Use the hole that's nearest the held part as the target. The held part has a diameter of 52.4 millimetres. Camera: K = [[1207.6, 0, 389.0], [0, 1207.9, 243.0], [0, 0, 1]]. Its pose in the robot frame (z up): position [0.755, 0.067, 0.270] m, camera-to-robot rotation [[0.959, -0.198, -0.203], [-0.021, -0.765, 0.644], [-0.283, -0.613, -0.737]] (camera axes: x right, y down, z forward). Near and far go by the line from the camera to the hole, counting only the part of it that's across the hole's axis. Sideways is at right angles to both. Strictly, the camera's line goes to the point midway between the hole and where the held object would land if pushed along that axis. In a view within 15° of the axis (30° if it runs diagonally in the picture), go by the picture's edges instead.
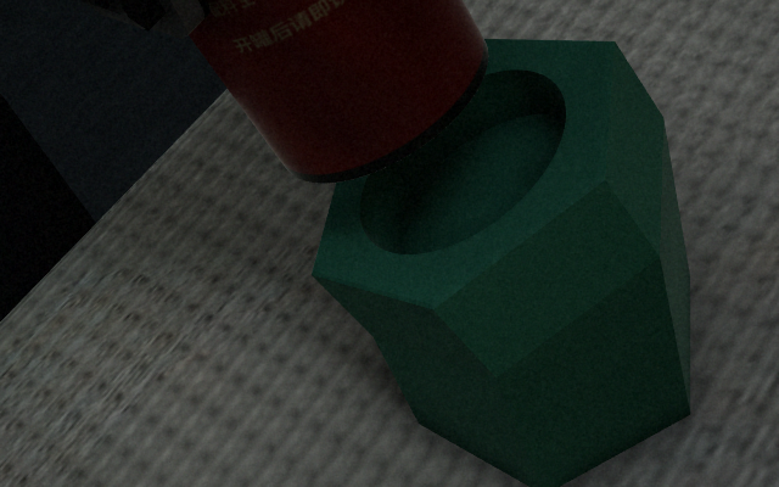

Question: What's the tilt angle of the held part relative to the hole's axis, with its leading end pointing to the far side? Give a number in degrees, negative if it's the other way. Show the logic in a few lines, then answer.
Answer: Leading end at (383, 102)
20 mm back along its center line: (338, 32)
If it were straight, that would be at (330, 39)
The difference has a component of 0.7 px to the far side
At about 2.03 px/mm, that's 0.7 / 2.03 = 0.3 mm
Its back end leans asin(0.3 / 20) = 1° that way, so its leading end points to the near side
Answer: -1

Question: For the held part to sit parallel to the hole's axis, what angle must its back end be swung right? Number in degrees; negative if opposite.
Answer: -6

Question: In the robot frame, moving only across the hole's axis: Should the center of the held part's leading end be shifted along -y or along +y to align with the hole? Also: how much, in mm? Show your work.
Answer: Move right ≈ 5.1 mm, along [0.88, 0.42, 0.23]
Move to the far side ≈ -8.2 mm, along [-0.37, 0.90, -0.22]
y: 5.1 × 0.42 + -8.2 × 0.9 = -5.2 mm
Answer: 5.2 mm -y

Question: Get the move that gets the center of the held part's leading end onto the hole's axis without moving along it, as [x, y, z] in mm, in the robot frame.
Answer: [7.5, -5.3, 3.0]

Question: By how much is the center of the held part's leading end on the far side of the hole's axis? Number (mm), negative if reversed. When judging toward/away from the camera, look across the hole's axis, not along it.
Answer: +8.2

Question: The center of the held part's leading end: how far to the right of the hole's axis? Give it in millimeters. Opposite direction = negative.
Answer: -5.1

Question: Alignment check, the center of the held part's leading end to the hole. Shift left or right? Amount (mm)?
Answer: 5.1 mm right

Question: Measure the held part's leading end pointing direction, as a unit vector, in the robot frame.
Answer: [0.21, -0.17, -0.96]
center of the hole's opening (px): (458, 158)
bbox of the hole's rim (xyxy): [359, 69, 565, 254]
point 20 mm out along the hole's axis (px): (410, 98)
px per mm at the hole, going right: 4.5
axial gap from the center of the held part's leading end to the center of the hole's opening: 18.9 mm
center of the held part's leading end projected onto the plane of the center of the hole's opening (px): (429, 157)
